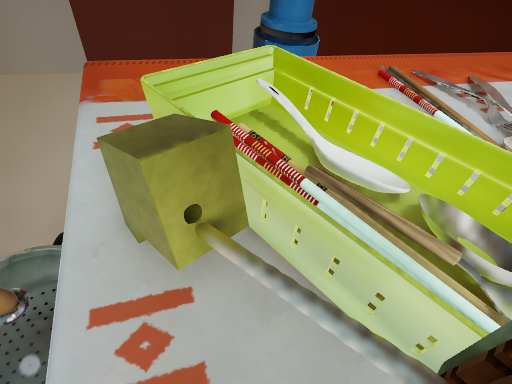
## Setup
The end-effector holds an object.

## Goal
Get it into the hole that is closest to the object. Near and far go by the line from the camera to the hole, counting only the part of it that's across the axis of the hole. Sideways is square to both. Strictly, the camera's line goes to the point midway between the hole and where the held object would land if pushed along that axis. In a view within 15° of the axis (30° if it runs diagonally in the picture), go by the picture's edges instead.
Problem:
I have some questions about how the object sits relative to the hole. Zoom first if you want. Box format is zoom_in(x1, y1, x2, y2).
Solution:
zoom_in(170, 160, 270, 260)
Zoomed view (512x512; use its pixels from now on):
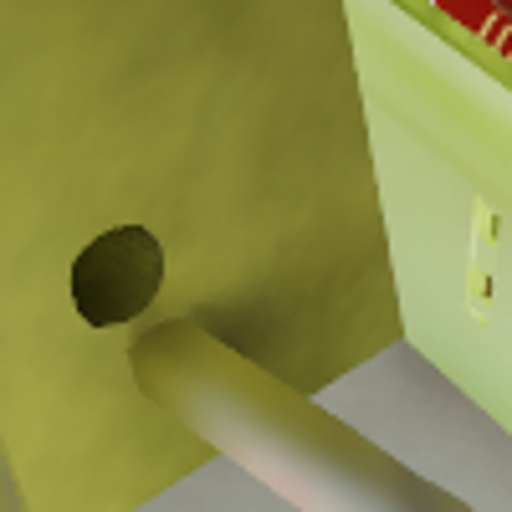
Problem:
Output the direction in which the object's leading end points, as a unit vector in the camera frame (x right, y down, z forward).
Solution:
[-0.67, -0.29, 0.69]
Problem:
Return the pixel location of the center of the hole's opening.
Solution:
(117, 276)
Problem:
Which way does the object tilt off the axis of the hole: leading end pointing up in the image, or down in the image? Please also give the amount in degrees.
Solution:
0 degrees
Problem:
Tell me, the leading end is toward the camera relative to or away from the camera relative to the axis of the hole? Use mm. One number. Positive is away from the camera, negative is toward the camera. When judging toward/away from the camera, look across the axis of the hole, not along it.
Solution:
6
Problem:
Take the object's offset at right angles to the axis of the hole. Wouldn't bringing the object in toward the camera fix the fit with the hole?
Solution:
Yes
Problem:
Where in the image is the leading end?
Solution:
(157, 352)
